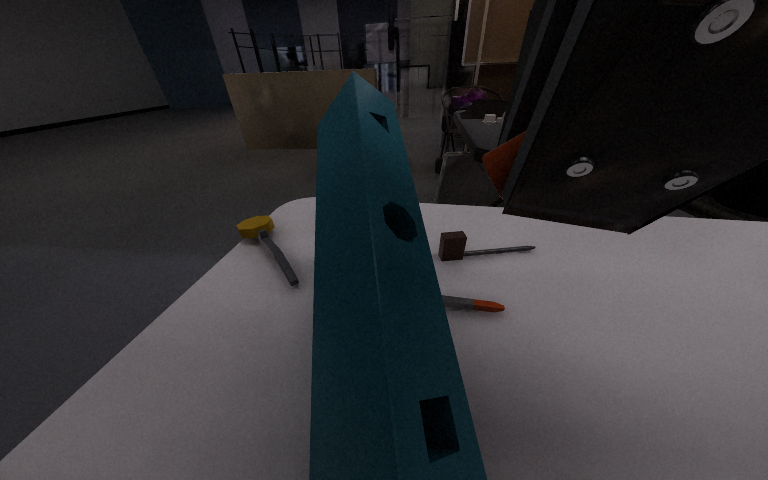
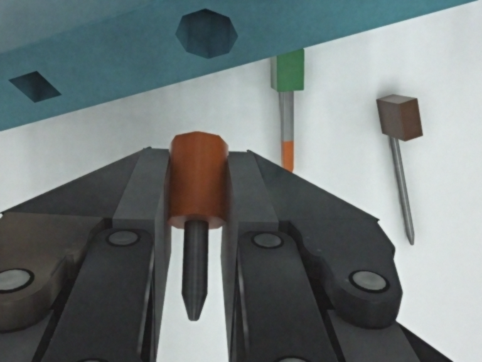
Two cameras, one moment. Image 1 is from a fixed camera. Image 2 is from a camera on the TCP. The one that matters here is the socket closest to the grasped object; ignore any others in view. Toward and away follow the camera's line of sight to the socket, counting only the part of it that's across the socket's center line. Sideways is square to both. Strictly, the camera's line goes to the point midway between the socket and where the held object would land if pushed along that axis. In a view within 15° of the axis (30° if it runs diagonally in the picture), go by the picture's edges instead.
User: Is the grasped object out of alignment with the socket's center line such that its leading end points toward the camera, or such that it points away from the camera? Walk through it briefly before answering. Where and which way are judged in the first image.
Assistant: If it were straight, the grasped object would be seen about 78° from end-on
It's seen about 85° from end-on
Its tail end leans 85 - 78 = 7° away from the camera, so its leading end points toward the camera
Answer: toward
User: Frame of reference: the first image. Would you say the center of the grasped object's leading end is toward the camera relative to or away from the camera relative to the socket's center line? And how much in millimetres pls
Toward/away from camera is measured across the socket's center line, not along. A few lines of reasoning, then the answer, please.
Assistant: The first image: leading end at [492, 177], socket at [400, 221]
The second image: leading end at [198, 144], socket at [206, 35]
Let g be the gap along the axis, d the offset away from the first image's camera, and s the offset downward in the first image
s ≈ 4.9 mm
In the first image it looks 25.2 mm out along the axis: 0.85 g + 0.53 d - 0.02 s = 25.2
In the second image it looks 0.2 mm across the axis (right is positive): 0.93 d - 0.37 s = 0.2
Solving: g = 28.4 mm, d = 2.2 mm
Answer: away, 2.2 mm
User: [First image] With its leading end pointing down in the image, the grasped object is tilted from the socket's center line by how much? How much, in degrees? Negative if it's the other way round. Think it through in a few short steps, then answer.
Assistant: Leading end at [492, 177]
10 mm back along its center line: [535, 156]
If it were straight, that would be at [531, 150]
The difference has a component of 6.2 px down in the image
At about 4.33 px/mm, that's 6.2 / 4.33 = 1.4 mm
Its tail end leans asin(1.4 / 10) = 8° that way, so its leading end points up in the image
Answer: -8
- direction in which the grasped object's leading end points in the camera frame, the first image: [-0.77, 0.38, 0.52]
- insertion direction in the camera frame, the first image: [-0.64, 0.46, 0.61]
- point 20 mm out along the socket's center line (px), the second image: [201, 97]
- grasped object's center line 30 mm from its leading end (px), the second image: [194, 283]
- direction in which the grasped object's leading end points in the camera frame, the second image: [-0.01, -0.93, 0.36]
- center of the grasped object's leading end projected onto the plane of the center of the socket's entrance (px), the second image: [206, 52]
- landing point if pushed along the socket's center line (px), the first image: [412, 231]
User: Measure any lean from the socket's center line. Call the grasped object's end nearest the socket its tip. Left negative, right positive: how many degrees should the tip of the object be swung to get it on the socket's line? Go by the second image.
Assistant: 3°
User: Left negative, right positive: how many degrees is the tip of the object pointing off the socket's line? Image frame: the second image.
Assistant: -3°
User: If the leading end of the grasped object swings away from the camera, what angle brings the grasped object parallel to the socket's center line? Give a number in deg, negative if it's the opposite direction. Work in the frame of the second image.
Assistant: +10
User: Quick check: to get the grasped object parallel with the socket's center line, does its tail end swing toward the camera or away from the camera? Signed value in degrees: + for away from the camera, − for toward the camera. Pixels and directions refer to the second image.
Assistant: -10
